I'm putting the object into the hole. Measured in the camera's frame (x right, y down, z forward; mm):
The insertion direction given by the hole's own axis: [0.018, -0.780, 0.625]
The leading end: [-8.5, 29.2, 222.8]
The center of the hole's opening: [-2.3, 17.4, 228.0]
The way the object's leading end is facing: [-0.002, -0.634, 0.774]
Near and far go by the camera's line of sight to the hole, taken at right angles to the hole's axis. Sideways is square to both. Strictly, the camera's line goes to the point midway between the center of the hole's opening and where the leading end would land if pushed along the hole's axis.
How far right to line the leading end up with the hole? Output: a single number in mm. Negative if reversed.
6

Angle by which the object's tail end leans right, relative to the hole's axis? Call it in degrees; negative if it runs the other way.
0.6

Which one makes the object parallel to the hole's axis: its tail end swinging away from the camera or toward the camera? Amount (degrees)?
away, 12.0°

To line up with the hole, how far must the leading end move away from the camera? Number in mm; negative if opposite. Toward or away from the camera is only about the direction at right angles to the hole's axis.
-4
